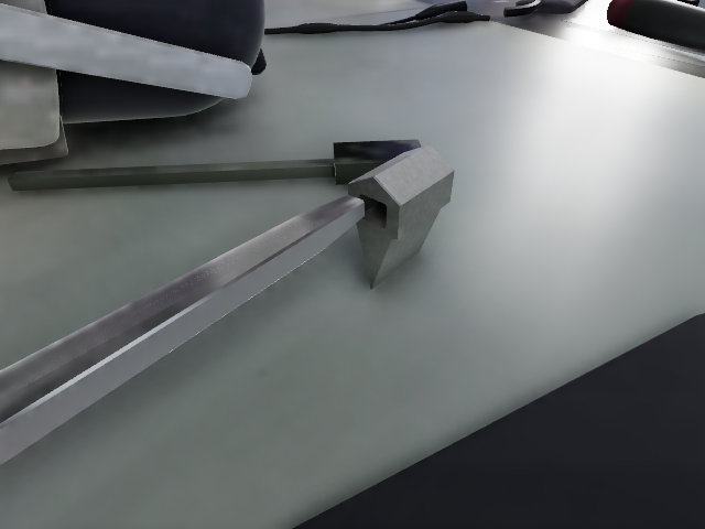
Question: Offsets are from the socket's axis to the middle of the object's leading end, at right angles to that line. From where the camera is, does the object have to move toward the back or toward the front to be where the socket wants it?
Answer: back
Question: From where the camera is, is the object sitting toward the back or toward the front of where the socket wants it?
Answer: front
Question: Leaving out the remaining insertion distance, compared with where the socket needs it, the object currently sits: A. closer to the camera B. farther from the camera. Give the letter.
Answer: A
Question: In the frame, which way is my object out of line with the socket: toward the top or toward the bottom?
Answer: top
